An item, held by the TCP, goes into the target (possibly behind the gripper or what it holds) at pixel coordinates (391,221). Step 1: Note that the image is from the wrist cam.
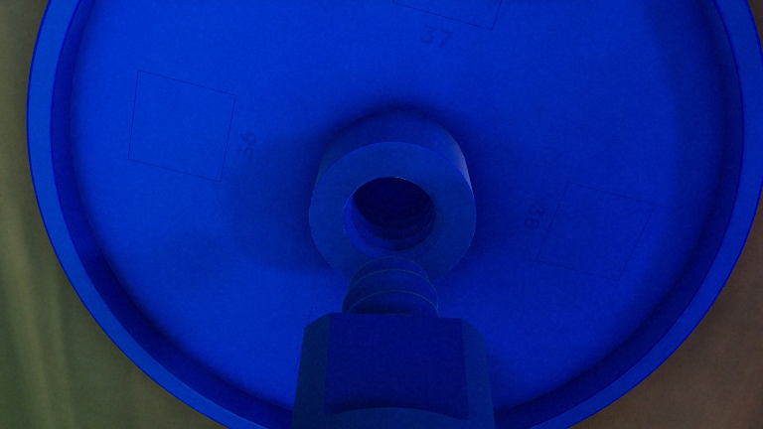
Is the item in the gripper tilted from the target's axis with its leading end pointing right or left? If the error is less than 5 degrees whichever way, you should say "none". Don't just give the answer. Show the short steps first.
Leading end at (390, 279)
30 mm back along its center line: (390, 386)
If it were straight, that would be at (389, 359)
The difference has a component of 2.1 px right
At about 5.02 px/mm, that's 2.1 / 5.02 = 0.4 mm
Its tail end leans asin(0.4 / 30) = 1° that way, so its leading end points left
Final answer: none

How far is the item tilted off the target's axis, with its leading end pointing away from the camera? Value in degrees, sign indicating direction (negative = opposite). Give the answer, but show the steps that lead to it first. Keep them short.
Leading end at (390, 279)
30 mm back along its center line: (390, 386)
If it were straight, that would be at (389, 359)
The difference has a component of 30.0 px farther from the camera
At about 4.01 px/mm, that's 30.0 / 4.01 = 7.5 mm
Its tail end leans asin(7.5 / 30) = 14° that way, so its leading end points closer to the camera
Final answer: -14

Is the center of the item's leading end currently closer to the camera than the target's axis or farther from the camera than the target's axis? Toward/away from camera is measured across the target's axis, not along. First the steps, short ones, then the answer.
Leading end at (390, 279), target at (391, 221)
Gap along the axis ≈ 21.5 mm
Pushed straight in, it lands at (392, 237)
Its miss has a component of 15.4 px farther from the camera
Scale that way ≈ 3.4 px/mm
Offset = 15.4 / 3.4 = 4.5 mm
Final answer: farther
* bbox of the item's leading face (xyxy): [353, 252, 428, 305]
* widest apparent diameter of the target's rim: 100 px
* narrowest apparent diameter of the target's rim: 88 px
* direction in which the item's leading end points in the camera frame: [0.01, -0.65, 0.76]
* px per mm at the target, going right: 3.8
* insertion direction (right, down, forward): [0.02, -0.44, 0.90]
